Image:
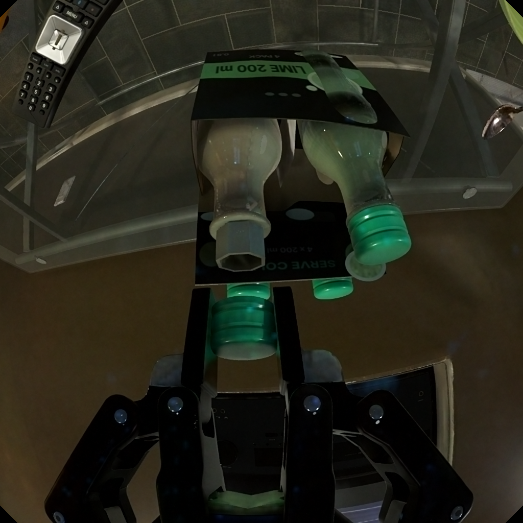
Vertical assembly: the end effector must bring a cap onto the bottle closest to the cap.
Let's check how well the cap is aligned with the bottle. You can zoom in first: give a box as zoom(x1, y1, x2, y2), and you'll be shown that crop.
zoom(160, 230, 320, 390)
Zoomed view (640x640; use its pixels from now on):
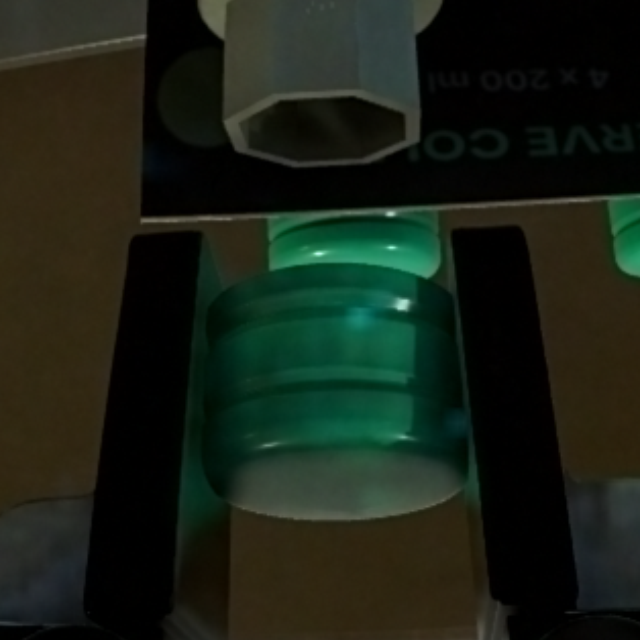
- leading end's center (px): (334, 324)
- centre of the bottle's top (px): (324, 131)
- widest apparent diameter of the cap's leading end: 263 px
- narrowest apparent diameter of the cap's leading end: 118 px
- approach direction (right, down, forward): [-0.06, -0.92, 0.39]
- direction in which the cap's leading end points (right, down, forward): [-0.04, -0.79, 0.62]
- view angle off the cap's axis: 63 degrees
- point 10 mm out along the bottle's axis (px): (327, 226)
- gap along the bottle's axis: 1.90 cm
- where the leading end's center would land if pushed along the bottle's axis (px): (327, 145)
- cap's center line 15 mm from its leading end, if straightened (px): (342, 475)
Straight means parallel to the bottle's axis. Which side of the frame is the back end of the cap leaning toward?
Left
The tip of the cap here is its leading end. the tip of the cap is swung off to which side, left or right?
right
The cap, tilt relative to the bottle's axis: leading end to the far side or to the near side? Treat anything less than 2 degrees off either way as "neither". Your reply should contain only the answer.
far side
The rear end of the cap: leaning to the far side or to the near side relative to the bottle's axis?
near side
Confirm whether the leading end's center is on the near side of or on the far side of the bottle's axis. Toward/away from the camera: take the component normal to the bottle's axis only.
far side
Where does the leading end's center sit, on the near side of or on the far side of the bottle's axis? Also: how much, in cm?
far side, 0.38 cm
